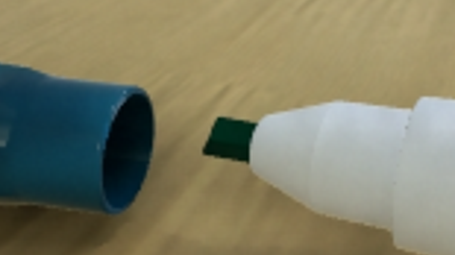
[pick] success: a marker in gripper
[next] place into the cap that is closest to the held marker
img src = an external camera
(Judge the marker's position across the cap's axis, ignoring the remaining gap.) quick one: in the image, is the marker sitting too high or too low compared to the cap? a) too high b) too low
a
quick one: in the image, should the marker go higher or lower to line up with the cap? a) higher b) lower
b
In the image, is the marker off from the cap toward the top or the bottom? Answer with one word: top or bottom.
top
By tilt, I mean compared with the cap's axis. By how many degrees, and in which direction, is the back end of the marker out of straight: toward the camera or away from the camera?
9°, toward the camera
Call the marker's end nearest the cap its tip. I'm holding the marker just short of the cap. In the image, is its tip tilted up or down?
Up
